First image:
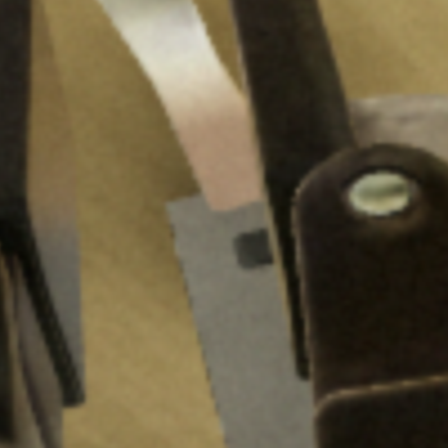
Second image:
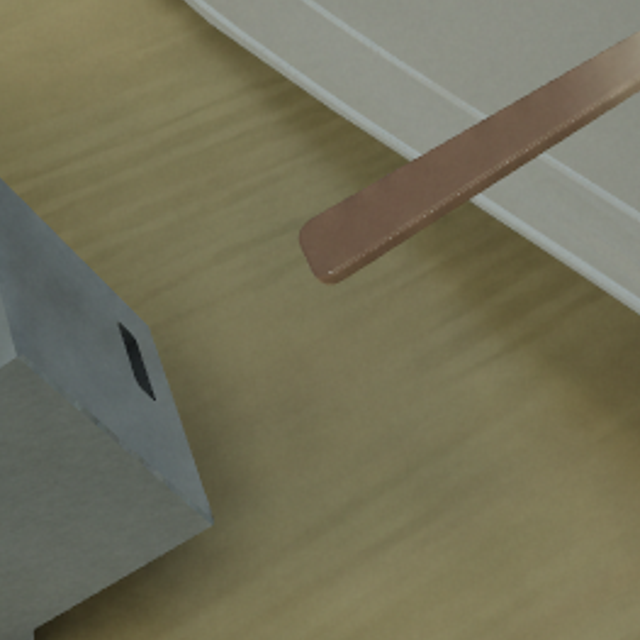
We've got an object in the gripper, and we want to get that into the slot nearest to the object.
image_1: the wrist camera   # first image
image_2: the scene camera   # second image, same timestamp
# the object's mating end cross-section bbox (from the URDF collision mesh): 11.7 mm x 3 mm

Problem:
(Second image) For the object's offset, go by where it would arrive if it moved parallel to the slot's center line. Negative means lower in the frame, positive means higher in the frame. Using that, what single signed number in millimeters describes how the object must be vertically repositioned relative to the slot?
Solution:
+1.2 mm
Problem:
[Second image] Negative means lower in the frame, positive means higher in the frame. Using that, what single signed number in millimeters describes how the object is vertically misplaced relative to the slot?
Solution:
-1.2 mm
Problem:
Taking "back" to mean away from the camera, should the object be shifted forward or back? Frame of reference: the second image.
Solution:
forward
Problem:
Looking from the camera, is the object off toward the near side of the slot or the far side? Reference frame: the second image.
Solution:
Far side
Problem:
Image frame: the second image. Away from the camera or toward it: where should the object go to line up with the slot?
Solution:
Toward it
